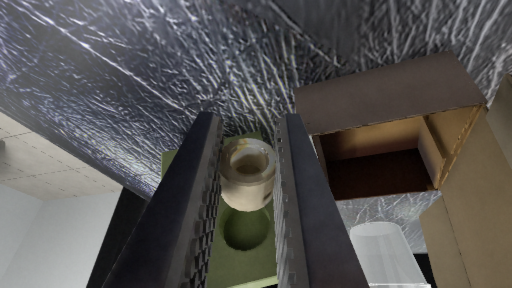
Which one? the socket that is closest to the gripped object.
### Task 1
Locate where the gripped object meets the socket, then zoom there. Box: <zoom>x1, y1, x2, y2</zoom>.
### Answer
<zoom>150, 80, 320, 250</zoom>
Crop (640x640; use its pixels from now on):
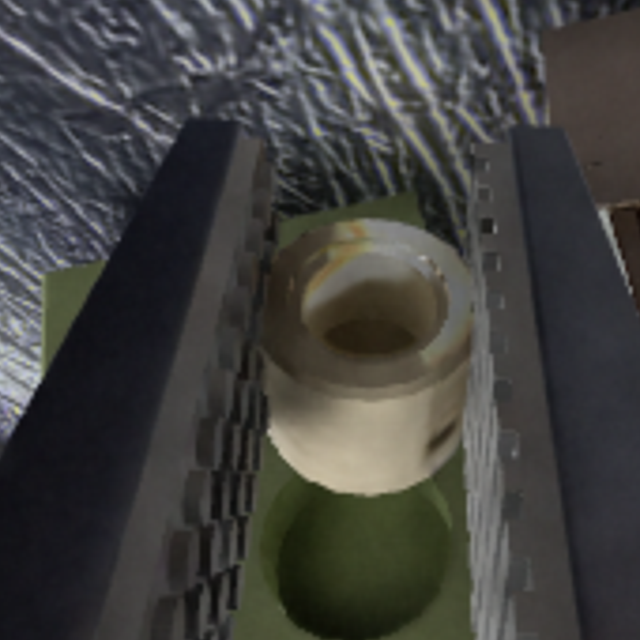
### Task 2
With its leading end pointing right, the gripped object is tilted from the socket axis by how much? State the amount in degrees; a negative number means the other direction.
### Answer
-9
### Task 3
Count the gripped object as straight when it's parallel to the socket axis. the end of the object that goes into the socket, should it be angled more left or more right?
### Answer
right
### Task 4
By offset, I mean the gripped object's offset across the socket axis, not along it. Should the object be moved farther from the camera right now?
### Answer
No
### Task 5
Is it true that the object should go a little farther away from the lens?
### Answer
No
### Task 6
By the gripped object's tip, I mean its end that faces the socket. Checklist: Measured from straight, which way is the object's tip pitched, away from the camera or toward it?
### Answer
The tip is pitched 4° toward the camera.
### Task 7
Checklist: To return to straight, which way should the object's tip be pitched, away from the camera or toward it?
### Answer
The tip should be pitched 4° away from the camera.
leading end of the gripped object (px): [367, 407]
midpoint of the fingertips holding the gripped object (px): [373, 254]
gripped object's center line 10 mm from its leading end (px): [368, 344]
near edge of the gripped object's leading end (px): [401, 495]
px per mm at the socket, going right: 8.5
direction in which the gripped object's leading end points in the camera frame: [-0.03, 0.68, 0.74]
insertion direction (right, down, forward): [0.10, 0.58, 0.81]
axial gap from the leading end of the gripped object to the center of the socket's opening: 29.6 mm
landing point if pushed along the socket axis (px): [397, 513]
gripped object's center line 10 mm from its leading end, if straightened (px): [352, 356]
